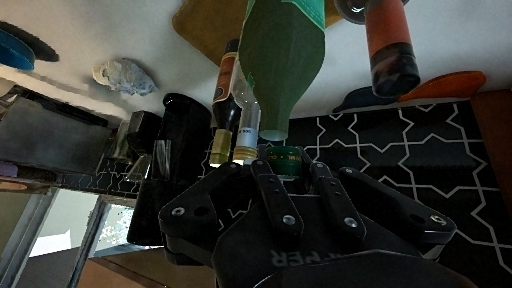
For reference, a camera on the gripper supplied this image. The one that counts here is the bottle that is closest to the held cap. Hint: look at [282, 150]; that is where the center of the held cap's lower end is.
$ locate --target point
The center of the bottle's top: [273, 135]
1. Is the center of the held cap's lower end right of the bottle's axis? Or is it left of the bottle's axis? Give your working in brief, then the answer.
Leading end at [282, 150], bottle at [273, 135]
Gap along the axis ≈ 12.0 mm
Pushed straight on, it lands at [283, 137]
Its miss has a component of 10.4 px right
Scale that way ≈ 1.14 px/mm
Offset = 10.4 / 1.14 = 9.1 mm
Answer: right
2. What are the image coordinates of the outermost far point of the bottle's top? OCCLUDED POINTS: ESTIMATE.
[273, 140]
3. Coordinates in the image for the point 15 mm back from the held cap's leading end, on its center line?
[282, 167]
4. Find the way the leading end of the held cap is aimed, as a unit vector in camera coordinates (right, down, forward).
[0.04, -0.96, 0.26]
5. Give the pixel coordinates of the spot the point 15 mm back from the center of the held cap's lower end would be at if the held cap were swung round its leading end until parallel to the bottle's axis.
[281, 167]
